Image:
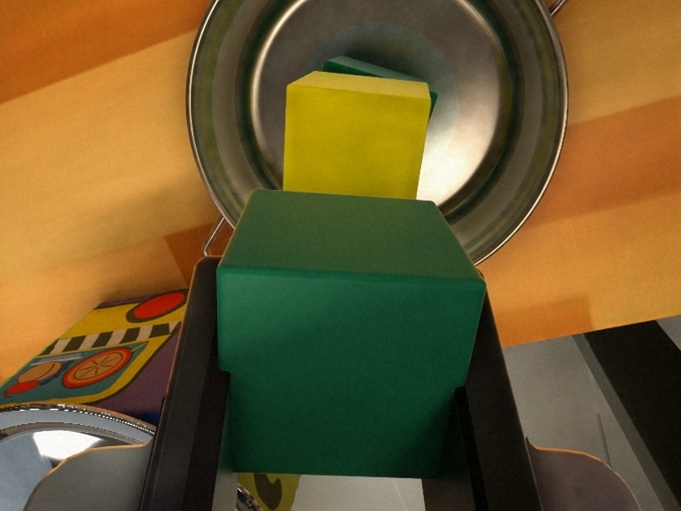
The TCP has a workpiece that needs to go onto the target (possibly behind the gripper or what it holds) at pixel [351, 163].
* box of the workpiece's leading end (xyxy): [249, 187, 435, 352]
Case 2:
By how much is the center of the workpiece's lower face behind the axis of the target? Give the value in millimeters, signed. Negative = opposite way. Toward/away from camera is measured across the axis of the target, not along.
+11
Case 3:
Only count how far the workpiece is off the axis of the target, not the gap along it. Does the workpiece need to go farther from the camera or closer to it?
Closer to the camera, by 11 mm.
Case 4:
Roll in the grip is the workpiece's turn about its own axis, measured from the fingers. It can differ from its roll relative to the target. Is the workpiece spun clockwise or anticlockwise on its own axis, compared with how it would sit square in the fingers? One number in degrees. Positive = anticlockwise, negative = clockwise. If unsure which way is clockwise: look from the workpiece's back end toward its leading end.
-1
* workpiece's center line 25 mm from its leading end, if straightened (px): (310, 366)
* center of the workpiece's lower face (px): (337, 276)
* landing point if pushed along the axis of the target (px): (354, 218)
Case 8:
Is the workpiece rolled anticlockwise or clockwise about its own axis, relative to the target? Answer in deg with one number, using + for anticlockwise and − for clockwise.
0
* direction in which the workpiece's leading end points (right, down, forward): [-0.03, -0.40, 0.91]
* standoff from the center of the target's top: 28 mm
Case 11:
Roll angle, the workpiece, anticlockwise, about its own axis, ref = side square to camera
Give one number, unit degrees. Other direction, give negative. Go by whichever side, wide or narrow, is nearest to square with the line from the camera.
-7
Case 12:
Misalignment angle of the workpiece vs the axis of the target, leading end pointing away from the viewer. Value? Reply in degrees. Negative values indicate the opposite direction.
+4
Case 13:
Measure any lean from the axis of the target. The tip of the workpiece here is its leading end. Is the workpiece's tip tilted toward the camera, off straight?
No.
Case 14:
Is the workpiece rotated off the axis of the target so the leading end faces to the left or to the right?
left
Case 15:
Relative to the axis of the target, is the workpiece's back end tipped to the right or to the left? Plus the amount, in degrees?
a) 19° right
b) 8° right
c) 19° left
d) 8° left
b
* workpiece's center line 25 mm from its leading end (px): (342, 364)
